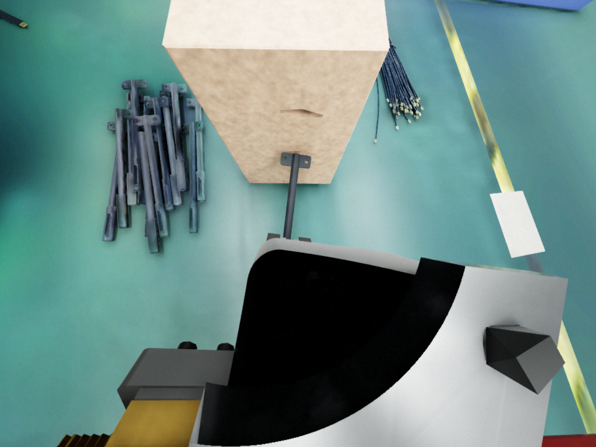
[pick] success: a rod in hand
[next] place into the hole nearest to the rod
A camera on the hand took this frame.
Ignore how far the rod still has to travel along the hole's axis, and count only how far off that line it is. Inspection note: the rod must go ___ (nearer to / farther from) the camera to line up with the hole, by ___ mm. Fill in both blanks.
Farther from, 2 mm

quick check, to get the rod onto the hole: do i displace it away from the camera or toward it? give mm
away from the camera, 2 mm

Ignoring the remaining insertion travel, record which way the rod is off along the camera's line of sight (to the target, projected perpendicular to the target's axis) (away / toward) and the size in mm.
Toward, 2 mm

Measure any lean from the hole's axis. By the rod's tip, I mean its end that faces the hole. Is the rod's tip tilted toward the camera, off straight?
Yes.

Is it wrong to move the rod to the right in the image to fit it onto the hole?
No

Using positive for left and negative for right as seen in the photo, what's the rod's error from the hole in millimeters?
+2 mm

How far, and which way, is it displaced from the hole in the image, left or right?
2 mm left

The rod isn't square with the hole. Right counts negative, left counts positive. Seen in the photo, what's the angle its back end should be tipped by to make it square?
-6°
